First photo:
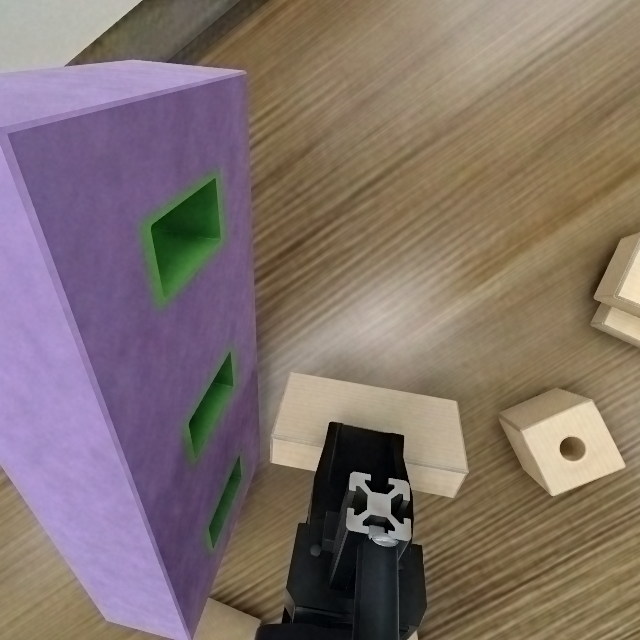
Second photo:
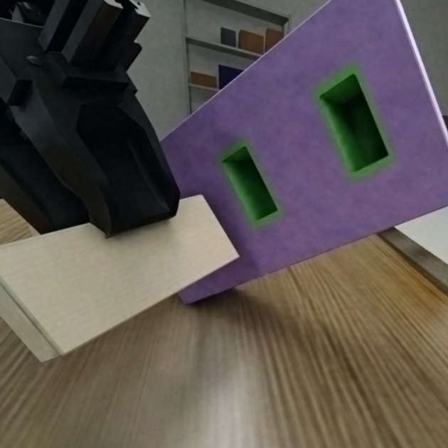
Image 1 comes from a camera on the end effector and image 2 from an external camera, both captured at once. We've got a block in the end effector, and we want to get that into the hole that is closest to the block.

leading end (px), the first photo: (279, 415)
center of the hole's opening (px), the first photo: (214, 402)
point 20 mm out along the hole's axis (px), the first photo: (277, 415)
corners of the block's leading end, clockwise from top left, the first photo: (289, 370), (287, 398), (268, 464), (270, 435)
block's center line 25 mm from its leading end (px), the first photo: (351, 428)
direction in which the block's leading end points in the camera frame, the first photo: [-0.98, -0.17, 0.05]
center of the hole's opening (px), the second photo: (249, 186)
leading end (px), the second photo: (211, 231)
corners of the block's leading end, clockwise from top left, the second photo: (181, 207), (202, 193), (240, 256), (218, 266)
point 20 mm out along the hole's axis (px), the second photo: (214, 192)
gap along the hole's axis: 17 mm
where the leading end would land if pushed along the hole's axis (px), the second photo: (240, 222)
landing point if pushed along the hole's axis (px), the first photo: (231, 405)
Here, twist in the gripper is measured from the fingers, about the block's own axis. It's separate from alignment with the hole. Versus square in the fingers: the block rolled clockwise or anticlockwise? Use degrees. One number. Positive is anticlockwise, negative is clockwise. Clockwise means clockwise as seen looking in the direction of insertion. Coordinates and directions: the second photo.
-2
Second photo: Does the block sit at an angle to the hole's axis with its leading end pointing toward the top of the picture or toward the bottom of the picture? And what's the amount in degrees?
3° up
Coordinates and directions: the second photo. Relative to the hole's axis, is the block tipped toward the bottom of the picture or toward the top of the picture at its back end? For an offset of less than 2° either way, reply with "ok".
down
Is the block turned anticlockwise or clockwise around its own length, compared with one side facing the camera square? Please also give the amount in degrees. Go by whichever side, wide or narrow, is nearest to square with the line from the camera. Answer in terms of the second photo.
4° anticlockwise
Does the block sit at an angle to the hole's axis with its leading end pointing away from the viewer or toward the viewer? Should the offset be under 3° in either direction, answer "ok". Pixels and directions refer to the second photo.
ok
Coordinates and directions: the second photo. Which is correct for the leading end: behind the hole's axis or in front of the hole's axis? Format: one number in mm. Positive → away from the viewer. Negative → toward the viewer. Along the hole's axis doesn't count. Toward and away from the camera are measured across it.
12
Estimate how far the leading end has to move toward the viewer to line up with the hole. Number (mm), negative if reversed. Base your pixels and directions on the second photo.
12
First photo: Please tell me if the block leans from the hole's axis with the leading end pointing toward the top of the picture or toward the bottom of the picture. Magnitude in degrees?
1° down
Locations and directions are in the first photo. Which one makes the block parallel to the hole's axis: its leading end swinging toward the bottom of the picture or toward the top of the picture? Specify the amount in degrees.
1° up
